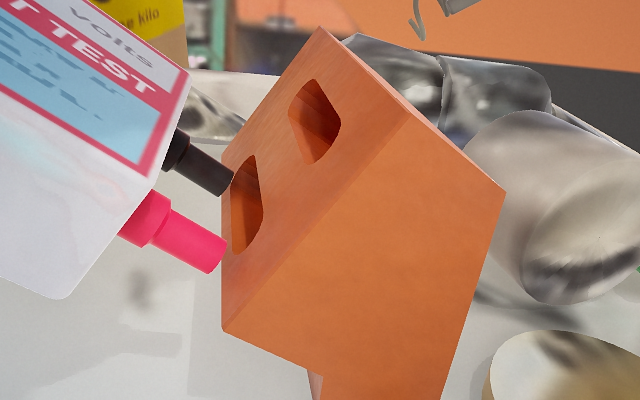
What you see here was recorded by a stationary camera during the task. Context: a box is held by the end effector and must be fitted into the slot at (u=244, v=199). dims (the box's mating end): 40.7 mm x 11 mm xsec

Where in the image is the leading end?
(220, 216)
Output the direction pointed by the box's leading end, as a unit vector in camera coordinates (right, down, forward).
[0.76, 0.51, 0.41]
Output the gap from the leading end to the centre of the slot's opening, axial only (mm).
5
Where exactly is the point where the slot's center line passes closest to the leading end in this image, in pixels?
(228, 189)
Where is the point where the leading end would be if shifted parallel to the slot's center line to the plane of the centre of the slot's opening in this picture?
(238, 226)
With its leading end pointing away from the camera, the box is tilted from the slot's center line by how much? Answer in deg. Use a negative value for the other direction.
-1
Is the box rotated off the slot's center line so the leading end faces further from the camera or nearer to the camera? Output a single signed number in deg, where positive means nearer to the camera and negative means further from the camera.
1
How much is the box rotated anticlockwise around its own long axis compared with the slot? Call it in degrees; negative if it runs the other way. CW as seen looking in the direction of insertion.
-5
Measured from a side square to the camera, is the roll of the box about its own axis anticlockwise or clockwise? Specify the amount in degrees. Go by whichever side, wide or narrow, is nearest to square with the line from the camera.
31° clockwise
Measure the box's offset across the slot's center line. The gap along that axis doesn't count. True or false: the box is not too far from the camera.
True
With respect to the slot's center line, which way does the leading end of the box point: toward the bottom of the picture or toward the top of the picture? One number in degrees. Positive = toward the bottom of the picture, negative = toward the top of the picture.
1
